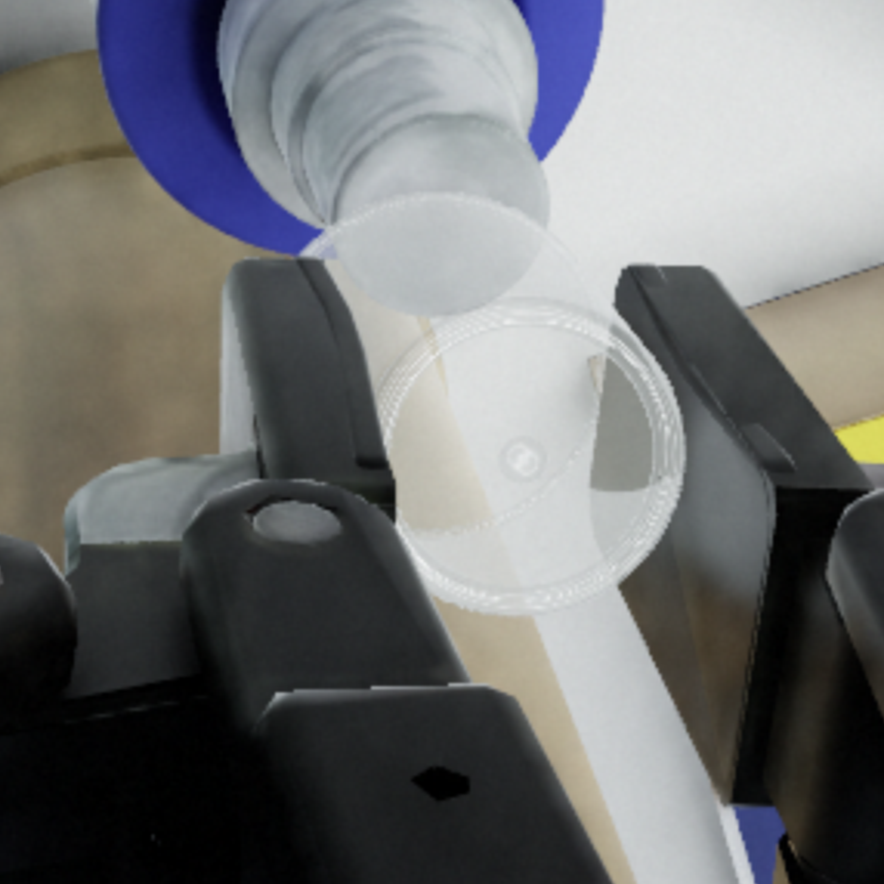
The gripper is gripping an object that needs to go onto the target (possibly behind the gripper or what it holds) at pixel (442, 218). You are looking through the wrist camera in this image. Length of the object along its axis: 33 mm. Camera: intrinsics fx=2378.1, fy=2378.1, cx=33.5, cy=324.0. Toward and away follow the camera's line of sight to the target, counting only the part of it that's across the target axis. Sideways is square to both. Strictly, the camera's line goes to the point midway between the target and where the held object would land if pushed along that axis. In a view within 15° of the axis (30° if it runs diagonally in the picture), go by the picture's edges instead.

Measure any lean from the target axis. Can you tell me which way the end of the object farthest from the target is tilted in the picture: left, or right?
Right
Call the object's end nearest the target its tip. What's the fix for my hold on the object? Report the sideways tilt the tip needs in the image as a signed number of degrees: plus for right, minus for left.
6°
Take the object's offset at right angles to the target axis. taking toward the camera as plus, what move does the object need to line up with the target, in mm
+7.8 mm
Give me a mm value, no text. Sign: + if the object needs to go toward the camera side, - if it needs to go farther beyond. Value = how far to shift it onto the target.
7.8
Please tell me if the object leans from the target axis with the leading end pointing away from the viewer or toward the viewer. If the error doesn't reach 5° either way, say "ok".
Away
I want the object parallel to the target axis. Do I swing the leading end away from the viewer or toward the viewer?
Toward
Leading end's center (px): (432, 367)
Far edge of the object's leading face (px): (503, 523)
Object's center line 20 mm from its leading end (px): (483, 419)
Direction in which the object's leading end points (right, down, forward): [-0.01, -0.16, 0.99]
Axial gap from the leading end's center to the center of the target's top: 7.9 mm
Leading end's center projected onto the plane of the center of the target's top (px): (416, 325)
